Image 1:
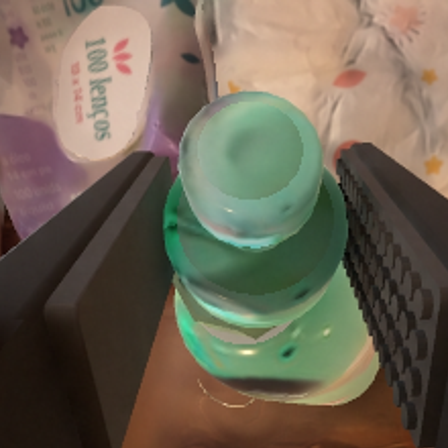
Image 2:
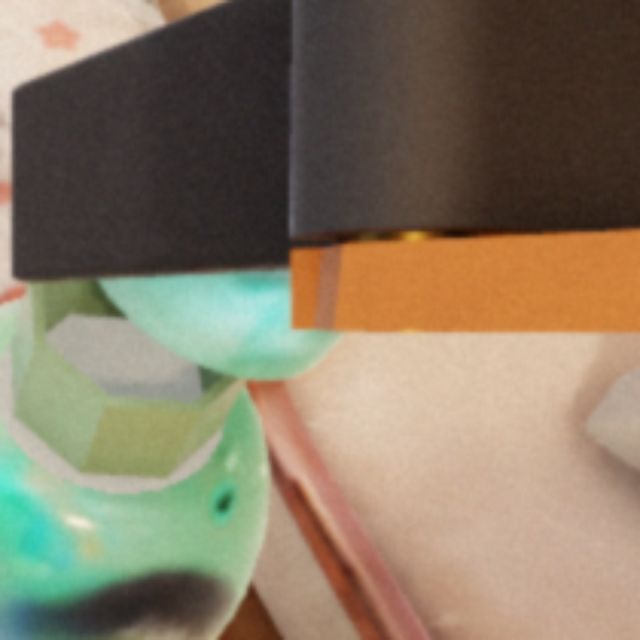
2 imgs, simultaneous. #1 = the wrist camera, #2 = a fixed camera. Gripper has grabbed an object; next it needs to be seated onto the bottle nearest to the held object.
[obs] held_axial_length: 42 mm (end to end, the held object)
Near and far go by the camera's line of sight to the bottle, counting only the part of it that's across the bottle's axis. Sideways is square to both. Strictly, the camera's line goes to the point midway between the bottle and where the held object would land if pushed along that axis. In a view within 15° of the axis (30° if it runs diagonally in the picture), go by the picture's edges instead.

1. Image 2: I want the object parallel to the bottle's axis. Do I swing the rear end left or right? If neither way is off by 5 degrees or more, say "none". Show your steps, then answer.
Leading end at (205, 269)
10 mm back along its center line: (250, 208)
If it were straight, that would be at (231, 209)
The difference has a component of 17.9 px right
At about 9.17 px/mm, that's 17.9 / 9.17 = 2.0 mm
Its rear end leans asin(2.0 / 10) = 12° that way, so its leading end points left
Final answer: Left
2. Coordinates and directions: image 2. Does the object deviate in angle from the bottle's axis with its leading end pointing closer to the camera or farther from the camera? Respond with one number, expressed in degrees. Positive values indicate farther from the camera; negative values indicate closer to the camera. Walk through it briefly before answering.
If it were straight, the object would be seen about 46° from end-on
It's seen about 56° from end-on
Its rear end leans 56 - 46 = 10° farther from the camera, so its leading end points closer to the camera
Final answer: -10
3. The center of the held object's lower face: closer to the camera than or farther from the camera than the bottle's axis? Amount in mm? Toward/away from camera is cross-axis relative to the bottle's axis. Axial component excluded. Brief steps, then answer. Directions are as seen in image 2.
Image 2: leading end at (205, 269), bottle at (141, 317)
Image 1: leading end at (257, 249), bottle at (230, 268)
Let g be the gap along the axis, d the offset away from image 2's camera, and s the offset to the right in image 2
s ≈ 4.7 mm
In image 2 it looks 7.9 mm out along the axis: 0.67 g + 0.74 d - 0.02 s = 7.9
In image 1 it looks -6.6 mm across the axis (down is positive): -1.0 d - 0.05 s = -6.6
Solving: g = 4.9 mm, d = 6.4 mm
Final answer: 6.4 mm farther
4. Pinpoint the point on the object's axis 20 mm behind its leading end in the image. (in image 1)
(255, 213)
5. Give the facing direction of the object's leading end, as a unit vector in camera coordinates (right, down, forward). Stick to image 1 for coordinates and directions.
[-0.01, 0.16, 0.99]
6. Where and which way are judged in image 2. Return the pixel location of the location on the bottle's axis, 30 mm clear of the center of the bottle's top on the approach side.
(217, 123)
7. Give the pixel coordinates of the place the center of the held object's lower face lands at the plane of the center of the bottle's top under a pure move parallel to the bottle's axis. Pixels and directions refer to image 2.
(193, 295)
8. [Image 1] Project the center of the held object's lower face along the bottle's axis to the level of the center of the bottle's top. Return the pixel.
(263, 256)
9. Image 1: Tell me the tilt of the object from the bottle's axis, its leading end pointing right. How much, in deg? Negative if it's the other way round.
-14
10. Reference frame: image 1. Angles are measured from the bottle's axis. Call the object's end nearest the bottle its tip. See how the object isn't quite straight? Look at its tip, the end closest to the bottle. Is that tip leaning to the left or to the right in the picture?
Left
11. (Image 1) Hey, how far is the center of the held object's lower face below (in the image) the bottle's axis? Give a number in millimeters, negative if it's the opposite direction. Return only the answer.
-2.2
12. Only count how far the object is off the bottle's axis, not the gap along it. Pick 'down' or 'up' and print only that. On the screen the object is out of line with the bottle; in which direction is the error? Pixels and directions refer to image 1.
up
